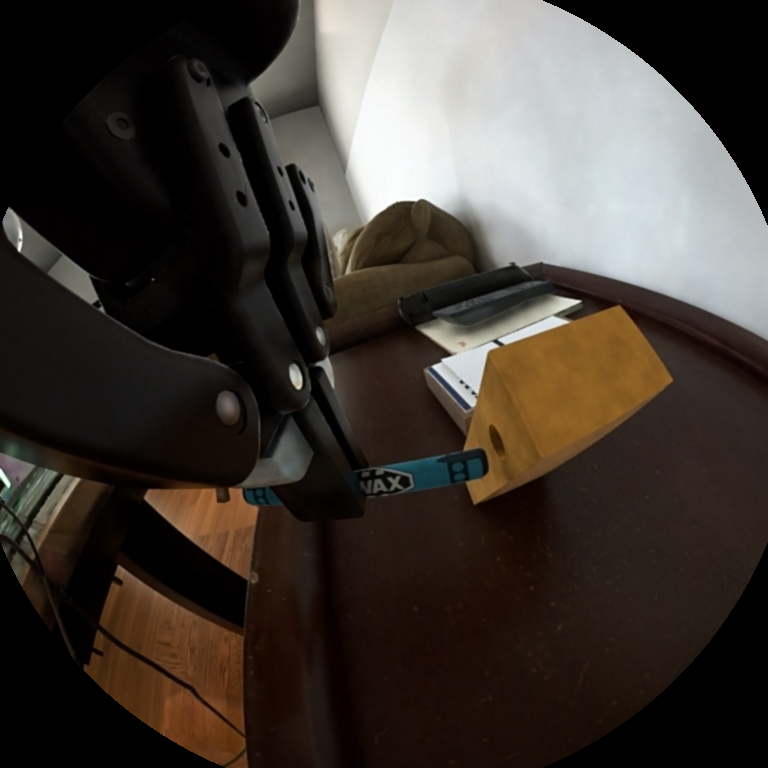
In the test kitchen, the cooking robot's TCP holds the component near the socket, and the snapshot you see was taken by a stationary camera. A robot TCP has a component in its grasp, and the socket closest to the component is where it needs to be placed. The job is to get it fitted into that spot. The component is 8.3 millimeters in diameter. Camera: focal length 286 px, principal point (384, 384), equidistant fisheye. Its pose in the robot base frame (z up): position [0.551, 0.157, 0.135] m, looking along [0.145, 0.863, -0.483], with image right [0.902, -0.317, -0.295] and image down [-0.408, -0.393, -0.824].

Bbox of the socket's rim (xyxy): [488, 424, 505, 459]

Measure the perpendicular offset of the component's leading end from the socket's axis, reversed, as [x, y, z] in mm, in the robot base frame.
[0.3, 1.6, 3.6]
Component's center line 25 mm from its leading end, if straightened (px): (398, 492)
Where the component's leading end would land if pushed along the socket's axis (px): (499, 455)
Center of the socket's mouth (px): (496, 442)

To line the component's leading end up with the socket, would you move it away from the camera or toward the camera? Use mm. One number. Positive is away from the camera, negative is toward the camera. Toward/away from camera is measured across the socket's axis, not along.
-1.7
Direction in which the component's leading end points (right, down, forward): [0.96, -0.22, -0.17]
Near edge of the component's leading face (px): (489, 459)

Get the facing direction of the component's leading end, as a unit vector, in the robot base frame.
[0.93, -0.37, -0.02]
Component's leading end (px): (487, 460)

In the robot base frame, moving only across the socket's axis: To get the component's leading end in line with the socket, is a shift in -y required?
No
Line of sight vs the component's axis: 83°
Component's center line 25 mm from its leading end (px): (396, 478)

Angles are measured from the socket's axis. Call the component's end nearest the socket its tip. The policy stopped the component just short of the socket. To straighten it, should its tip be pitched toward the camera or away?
Its tip should be pitched away from the camera.

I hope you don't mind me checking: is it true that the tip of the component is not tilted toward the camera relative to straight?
No

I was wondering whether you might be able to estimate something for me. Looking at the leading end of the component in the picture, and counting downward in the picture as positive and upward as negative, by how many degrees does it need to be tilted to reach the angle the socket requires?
-9°

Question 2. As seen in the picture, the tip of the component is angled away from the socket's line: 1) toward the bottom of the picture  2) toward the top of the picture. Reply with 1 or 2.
1
